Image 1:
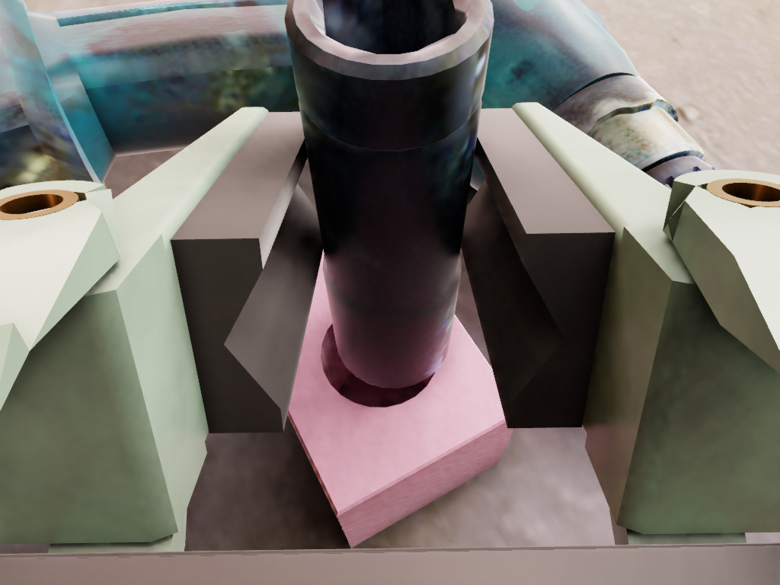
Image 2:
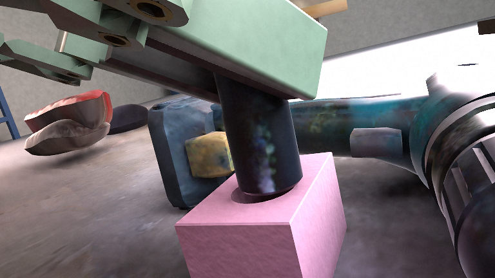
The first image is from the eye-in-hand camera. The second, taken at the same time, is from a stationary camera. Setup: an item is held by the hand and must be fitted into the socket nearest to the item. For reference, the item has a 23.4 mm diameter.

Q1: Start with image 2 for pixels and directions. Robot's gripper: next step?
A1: Move the item 3 mm to the left and 1 mm away from the viewer. Then slide it straight in.
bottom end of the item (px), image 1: (392,338)
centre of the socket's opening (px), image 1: (379,351)
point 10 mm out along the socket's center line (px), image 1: (378,328)
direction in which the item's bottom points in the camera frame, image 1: [0.01, 0.54, 0.84]
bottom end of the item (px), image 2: (271,183)
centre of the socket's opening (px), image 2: (262,188)
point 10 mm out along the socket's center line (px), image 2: (256,162)
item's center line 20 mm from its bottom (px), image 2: (259,130)
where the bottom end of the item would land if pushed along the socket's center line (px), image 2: (272,187)
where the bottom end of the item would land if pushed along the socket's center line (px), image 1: (393,341)
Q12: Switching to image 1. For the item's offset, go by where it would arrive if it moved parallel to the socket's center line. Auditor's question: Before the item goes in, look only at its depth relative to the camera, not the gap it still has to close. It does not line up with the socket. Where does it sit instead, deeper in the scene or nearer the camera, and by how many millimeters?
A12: Deeper in the scene, 2 mm
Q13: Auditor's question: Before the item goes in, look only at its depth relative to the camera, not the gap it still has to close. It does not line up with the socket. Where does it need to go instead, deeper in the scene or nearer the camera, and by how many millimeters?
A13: Nearer the camera, 2 mm
